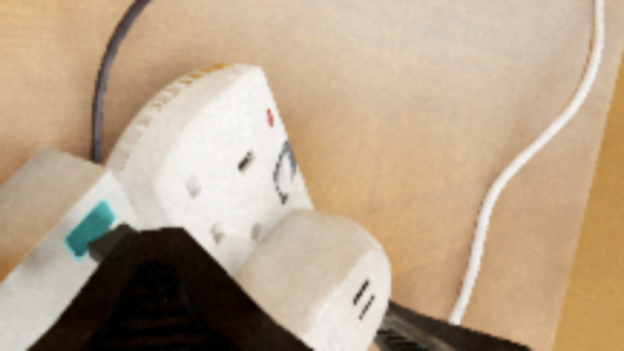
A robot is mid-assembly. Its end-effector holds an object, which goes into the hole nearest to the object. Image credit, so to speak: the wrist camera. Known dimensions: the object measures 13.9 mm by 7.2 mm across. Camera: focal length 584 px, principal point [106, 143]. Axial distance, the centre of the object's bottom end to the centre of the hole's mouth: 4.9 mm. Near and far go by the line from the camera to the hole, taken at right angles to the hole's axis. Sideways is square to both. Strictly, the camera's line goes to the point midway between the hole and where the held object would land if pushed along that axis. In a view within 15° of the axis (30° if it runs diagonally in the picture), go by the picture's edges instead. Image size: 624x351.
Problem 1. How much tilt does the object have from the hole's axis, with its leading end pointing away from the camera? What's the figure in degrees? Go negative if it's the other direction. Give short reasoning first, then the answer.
If it were straight, the object would be seen about 44° from end-on
It's seen about 44° from end-on
Its back end leans 44 - 44 = 0°
=> 0
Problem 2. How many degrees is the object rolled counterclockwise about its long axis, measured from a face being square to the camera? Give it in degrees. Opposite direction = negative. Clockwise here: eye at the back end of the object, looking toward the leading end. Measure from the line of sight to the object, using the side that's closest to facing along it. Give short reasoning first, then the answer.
Across its leading end, its midline runs from [88, 251] to [125, 228]
Square to the camera, that would run from [93, 259] to [120, 219]
So it's rolled about 32° clockwise
=> -32
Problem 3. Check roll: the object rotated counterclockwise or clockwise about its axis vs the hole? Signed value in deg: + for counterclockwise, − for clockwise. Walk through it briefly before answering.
Across its leading end, its midline runs from [88, 251] to [125, 228]
Matched to the hole, that would run from [90, 256] to [123, 223]
So it's rolled about 16° clockwise
=> -16
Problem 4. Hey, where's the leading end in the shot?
[107, 239]
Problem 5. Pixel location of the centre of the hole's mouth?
[91, 229]
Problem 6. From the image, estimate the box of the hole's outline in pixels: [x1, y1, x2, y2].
[64, 198, 116, 260]
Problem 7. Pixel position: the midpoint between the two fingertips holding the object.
[163, 253]
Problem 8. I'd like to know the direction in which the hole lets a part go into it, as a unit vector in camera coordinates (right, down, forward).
[-0.62, -0.19, 0.76]
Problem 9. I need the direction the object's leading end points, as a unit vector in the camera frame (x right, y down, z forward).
[-0.58, -0.27, 0.77]
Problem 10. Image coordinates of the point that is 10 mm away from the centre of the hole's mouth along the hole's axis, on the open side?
[115, 241]
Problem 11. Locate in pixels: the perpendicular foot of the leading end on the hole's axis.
[102, 234]
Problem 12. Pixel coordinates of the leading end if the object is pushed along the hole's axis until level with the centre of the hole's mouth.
[95, 233]
